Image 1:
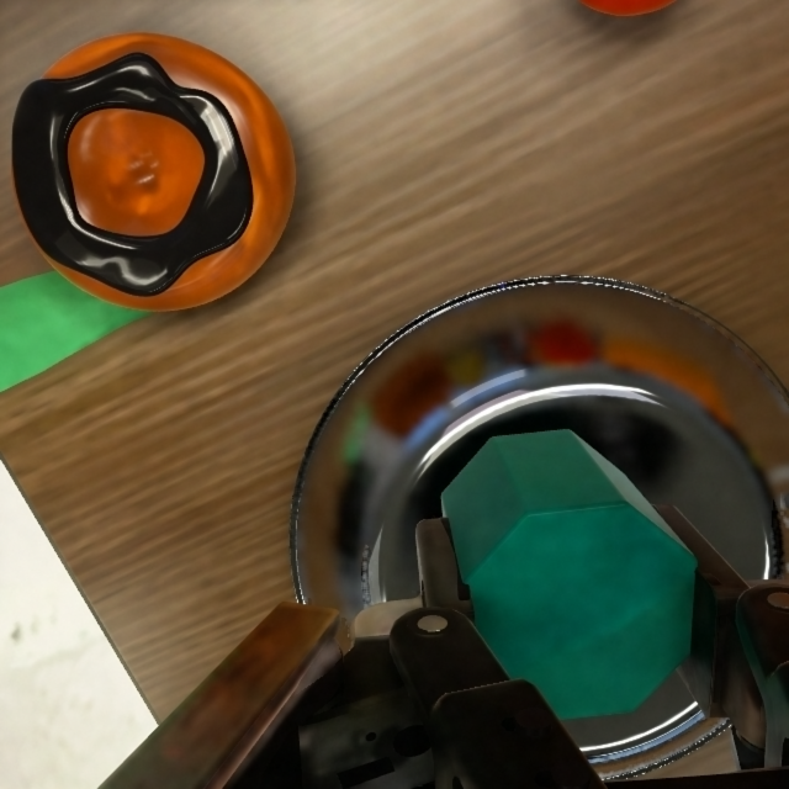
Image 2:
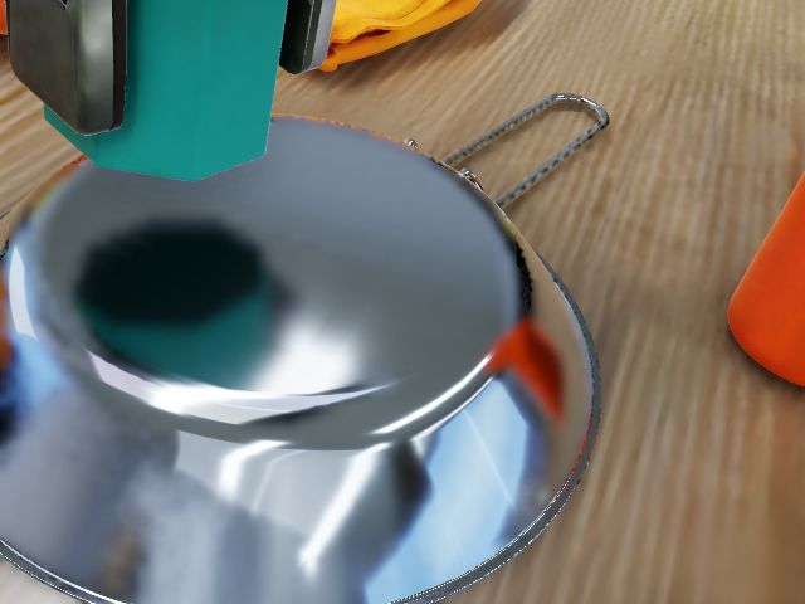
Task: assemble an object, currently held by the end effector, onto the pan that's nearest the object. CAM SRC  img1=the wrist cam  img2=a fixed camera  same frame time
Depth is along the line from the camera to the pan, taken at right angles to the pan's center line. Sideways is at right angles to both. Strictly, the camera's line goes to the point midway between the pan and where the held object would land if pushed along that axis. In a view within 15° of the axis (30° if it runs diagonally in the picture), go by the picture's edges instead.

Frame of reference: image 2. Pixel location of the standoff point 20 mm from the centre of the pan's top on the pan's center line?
(286, 145)
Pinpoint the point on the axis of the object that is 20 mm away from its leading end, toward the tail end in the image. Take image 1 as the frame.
(555, 562)
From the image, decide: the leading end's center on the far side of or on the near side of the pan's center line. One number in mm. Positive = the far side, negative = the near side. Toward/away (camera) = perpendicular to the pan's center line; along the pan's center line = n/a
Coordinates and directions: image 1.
-24
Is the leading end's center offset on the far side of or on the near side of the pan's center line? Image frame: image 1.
Near side
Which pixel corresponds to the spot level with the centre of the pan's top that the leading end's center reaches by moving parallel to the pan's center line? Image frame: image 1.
(524, 494)
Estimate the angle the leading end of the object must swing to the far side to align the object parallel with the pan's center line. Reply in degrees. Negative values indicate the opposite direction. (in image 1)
+5
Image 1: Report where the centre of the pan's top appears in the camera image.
(570, 586)
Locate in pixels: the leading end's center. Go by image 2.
(163, 115)
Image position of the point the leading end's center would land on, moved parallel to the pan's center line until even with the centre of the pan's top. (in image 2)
(167, 195)
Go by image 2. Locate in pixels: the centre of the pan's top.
(281, 236)
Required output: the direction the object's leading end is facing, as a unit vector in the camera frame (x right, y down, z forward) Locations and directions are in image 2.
[-0.22, 0.72, 0.66]
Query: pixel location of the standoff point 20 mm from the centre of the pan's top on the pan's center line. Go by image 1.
(587, 625)
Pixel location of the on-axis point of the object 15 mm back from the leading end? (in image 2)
(167, 39)
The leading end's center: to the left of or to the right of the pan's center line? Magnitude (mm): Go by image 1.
1 mm left
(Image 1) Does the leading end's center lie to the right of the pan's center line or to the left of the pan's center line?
Left
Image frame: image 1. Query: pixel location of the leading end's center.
(534, 519)
